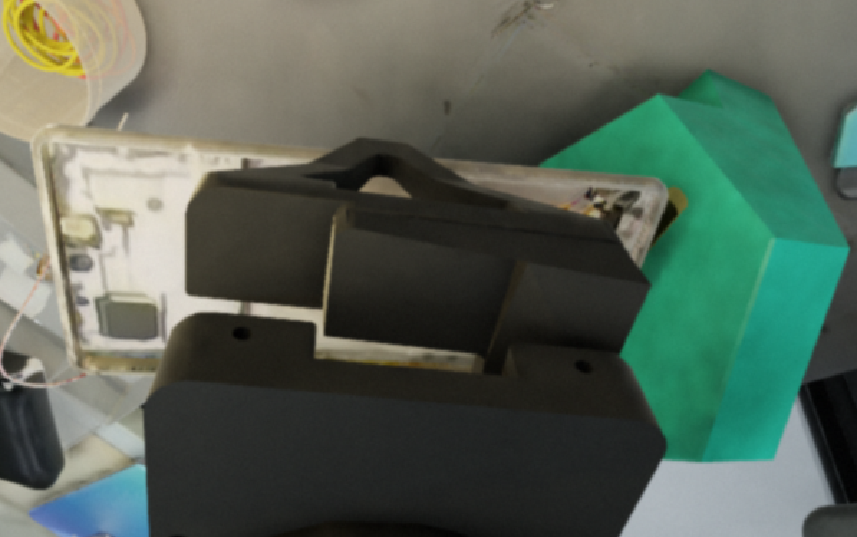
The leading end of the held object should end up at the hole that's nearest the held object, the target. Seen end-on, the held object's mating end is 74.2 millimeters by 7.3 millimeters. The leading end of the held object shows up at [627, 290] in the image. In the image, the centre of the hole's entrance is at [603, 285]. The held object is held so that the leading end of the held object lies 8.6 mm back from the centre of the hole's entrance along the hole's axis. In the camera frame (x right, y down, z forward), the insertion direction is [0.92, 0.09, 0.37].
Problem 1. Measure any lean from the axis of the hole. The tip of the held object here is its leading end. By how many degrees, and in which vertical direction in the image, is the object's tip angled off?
2° up
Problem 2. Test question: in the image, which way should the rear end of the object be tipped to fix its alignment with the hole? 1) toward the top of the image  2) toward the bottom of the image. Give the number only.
1
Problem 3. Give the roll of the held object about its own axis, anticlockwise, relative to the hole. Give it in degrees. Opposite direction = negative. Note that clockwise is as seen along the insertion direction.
13
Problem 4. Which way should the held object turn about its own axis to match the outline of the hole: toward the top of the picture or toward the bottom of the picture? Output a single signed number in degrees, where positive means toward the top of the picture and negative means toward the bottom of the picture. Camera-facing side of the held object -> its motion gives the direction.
-13
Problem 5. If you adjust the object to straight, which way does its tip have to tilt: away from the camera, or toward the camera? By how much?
Away from the camera, 13 degrees
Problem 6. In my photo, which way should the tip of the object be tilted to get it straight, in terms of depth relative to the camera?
Away from the camera
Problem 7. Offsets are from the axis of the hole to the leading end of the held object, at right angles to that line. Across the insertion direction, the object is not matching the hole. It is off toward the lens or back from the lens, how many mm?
Toward the lens, 21.3 mm.
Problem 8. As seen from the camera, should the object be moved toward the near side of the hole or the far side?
far
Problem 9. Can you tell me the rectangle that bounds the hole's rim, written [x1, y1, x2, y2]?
[546, 199, 677, 358]
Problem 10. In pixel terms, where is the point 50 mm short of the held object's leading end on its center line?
[466, 281]
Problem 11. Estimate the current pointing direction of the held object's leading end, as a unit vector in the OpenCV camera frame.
[0.99, 0.06, 0.15]
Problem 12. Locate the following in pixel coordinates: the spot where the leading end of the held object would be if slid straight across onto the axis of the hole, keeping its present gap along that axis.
[582, 283]
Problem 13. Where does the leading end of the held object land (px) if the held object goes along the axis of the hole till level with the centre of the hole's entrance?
[650, 292]
